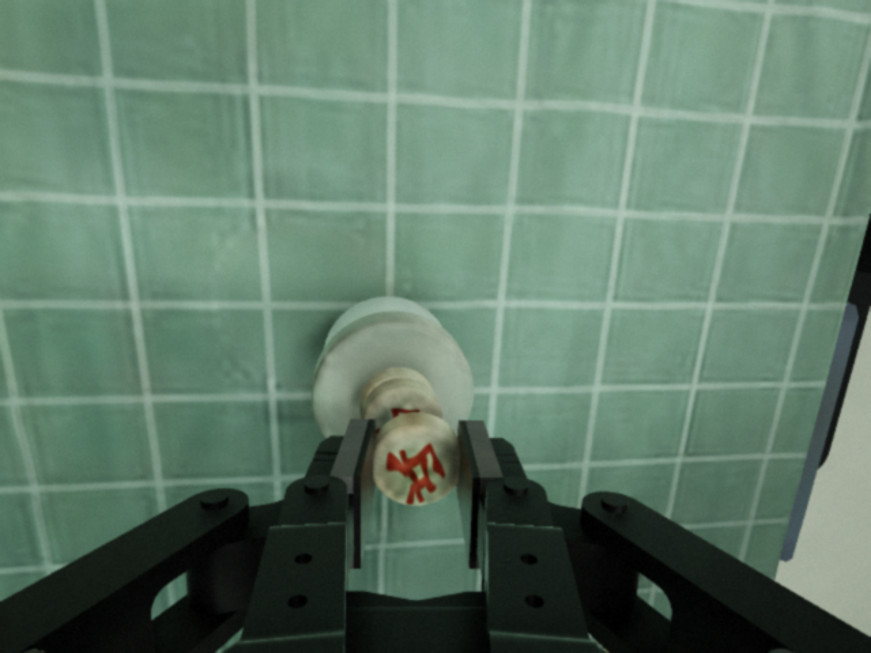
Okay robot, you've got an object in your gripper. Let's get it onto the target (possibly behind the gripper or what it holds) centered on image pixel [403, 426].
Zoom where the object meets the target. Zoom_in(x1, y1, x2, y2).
zoom_in(340, 340, 510, 510)
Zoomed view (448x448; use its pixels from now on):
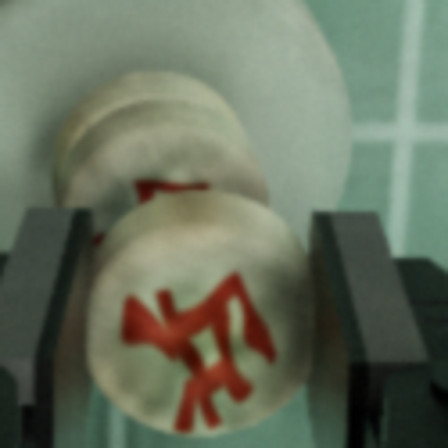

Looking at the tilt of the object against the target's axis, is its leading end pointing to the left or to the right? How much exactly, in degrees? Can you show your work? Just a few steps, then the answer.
Leading end at (200, 288)
10 mm back along its center line: (200, 338)
If it were straight, that would be at (212, 338)
The difference has a component of 11.4 px to the left
At about 9.8 px/mm, that's 11.4 / 9.8 = 1.2 mm
Its tail end leans asin(1.2 / 10) = 7° that way, so its leading end points to the right
So: 7° right

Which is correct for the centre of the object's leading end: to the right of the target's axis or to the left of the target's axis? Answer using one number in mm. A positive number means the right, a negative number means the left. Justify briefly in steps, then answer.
Leading end at (200, 288), target at (166, 227)
Gap along the axis ≈ 11.3 mm
Pushed straight on, it lands at (189, 238)
Its miss has a component of 20.3 px to the right
Scale that way ≈ 8.65 px/mm
Offset = 20.3 / 8.65 = 2.3 mm
So: 2.3

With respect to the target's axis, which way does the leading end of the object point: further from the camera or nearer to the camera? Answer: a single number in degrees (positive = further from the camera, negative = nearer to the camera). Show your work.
If it were straight, the object would be seen about 31° from end-on
It's seen about 30° from end-on
Its tail end leans 31 - 30 = 1° nearer to the camera, so its leading end points further from the camera
So: 1

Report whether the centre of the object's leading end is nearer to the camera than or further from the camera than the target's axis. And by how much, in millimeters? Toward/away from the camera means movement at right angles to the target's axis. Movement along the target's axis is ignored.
2.0 mm further
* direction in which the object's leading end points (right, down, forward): [-0.03, -0.30, 0.95]
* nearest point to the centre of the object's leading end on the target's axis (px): (176, 277)
